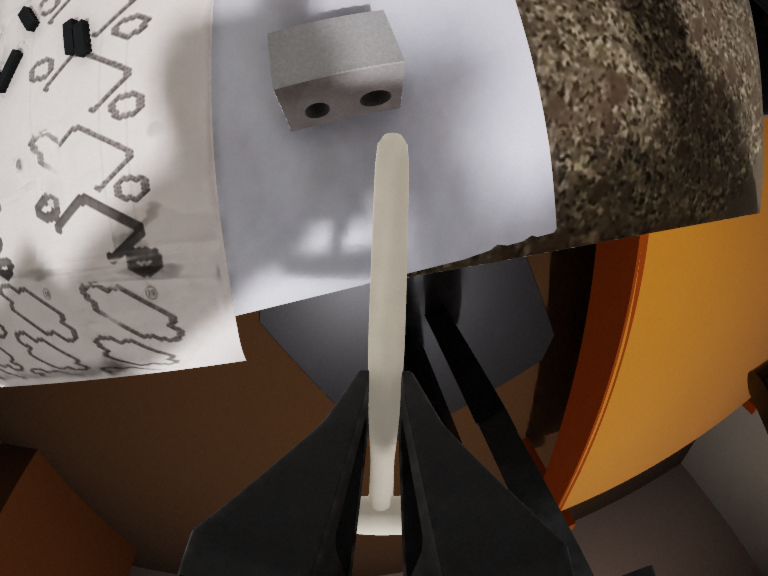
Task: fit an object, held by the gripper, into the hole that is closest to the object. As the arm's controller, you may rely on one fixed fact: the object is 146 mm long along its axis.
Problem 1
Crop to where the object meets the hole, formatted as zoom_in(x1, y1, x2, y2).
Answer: zoom_in(270, 60, 500, 290)
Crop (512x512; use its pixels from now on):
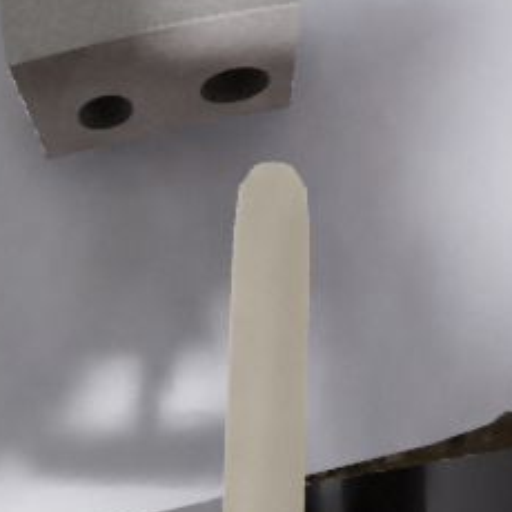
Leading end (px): (273, 169)
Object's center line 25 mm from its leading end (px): (269, 302)
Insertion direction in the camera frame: [-0.23, -0.97, 0.12]
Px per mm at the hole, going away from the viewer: 3.2
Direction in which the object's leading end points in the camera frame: [0.03, -0.99, 0.13]
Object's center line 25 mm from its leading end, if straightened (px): (311, 299)
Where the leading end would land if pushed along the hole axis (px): (247, 85)
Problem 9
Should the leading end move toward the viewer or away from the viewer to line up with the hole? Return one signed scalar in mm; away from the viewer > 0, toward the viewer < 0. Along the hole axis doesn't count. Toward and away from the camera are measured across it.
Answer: -1.0
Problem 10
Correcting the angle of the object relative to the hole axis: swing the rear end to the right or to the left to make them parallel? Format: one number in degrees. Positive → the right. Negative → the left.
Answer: 15
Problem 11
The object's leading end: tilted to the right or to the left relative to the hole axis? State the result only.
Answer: Right
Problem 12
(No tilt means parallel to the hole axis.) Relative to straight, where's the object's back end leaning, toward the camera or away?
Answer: It's leaning toward the camera.
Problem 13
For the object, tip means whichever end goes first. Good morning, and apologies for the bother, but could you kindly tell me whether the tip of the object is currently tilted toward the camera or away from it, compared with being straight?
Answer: Away
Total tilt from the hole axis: 15°
